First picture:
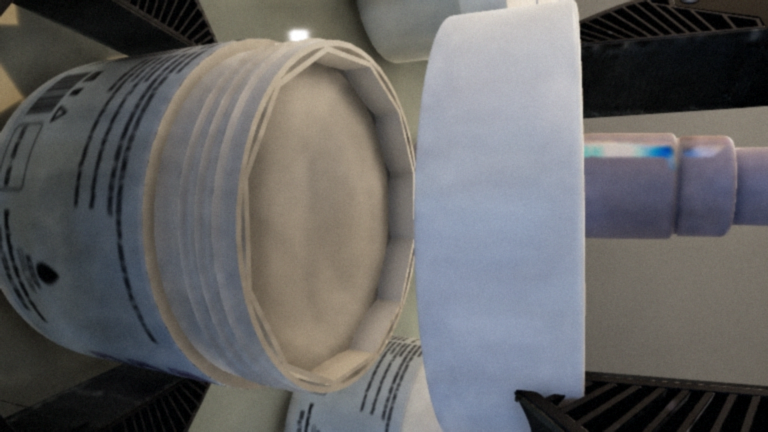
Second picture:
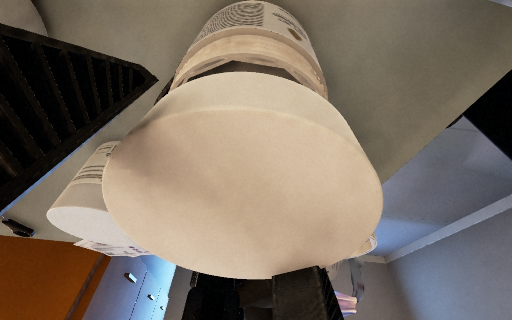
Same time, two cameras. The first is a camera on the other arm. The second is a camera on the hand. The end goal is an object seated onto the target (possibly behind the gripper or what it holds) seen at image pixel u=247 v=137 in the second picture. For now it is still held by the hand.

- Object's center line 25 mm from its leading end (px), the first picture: (571, 226)
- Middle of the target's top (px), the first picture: (353, 216)
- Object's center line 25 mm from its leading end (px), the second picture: (242, 225)
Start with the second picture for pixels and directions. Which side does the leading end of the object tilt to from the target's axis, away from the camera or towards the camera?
Away
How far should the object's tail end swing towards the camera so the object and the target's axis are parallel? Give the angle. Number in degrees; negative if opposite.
-8
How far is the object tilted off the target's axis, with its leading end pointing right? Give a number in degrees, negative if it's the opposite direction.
1
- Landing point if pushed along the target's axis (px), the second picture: (250, 135)
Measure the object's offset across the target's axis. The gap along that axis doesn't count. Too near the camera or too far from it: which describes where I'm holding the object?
Too near the camera.
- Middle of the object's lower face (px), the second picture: (247, 179)
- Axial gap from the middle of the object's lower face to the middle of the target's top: 32.3 mm
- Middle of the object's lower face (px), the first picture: (466, 226)
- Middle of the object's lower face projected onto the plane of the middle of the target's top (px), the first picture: (355, 222)
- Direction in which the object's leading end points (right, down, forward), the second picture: [0.04, -0.64, 0.77]
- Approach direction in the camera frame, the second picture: [0.04, -0.74, 0.67]
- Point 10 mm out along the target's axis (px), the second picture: (246, 148)
